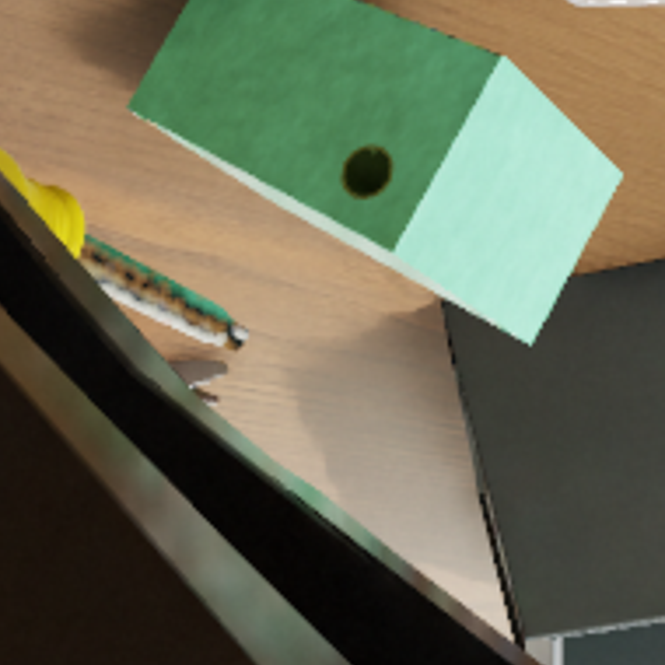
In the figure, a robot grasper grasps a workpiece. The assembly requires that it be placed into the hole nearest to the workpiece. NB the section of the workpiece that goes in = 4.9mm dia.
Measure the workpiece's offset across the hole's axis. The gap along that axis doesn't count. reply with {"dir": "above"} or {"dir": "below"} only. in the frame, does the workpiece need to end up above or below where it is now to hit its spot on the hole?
{"dir": "above"}
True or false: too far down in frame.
True
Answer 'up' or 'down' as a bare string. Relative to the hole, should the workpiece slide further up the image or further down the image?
up
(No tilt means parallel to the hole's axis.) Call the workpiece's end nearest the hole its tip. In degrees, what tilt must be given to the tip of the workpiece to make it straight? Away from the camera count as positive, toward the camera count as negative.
-7.1°
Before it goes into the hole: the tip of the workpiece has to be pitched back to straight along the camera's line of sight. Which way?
Toward the lens
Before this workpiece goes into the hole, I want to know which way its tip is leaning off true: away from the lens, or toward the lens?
Away from the lens
